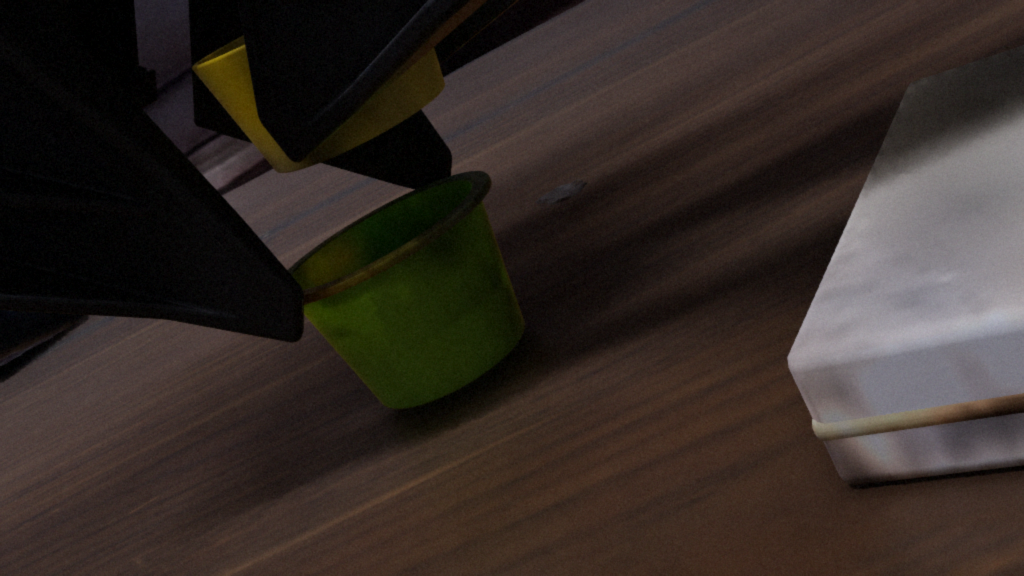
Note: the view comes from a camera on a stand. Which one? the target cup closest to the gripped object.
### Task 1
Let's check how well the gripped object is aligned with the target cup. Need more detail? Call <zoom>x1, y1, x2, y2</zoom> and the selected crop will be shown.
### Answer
<zoom>140, 0, 590, 450</zoom>
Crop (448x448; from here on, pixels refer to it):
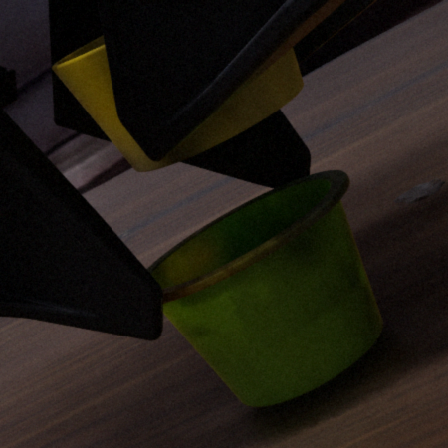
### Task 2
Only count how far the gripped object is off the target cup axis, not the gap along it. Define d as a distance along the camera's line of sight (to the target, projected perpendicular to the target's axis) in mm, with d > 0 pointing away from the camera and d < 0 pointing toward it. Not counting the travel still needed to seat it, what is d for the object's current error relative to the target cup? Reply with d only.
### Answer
3
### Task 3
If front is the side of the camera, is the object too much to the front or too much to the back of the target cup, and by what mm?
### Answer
Too much to the back, 3 mm.
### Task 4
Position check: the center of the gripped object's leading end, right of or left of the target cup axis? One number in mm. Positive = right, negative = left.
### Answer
8
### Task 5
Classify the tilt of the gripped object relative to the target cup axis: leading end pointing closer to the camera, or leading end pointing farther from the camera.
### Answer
Farther
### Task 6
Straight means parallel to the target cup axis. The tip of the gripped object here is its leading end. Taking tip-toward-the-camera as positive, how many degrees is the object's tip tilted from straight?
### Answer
-3 degrees
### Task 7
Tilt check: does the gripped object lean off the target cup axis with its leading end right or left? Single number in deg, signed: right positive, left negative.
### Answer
-1
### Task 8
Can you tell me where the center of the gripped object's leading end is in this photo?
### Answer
(219, 126)
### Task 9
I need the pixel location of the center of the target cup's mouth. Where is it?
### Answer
(237, 231)
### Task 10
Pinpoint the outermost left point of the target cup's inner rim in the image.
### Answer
(146, 283)
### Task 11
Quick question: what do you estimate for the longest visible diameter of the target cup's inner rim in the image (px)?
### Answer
209
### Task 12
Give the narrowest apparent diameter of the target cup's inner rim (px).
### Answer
41
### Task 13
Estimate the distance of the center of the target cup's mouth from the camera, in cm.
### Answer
25.3 cm
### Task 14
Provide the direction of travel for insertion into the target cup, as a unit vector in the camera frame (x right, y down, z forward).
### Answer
[0.46, 0.84, 0.29]
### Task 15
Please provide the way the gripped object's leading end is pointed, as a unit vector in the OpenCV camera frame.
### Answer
[0.43, 0.84, 0.34]
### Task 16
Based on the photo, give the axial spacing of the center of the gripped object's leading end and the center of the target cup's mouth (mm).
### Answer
22
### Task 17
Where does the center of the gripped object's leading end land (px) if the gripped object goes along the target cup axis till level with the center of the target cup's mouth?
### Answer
(267, 211)
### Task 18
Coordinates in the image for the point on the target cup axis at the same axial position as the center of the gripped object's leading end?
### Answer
(187, 145)
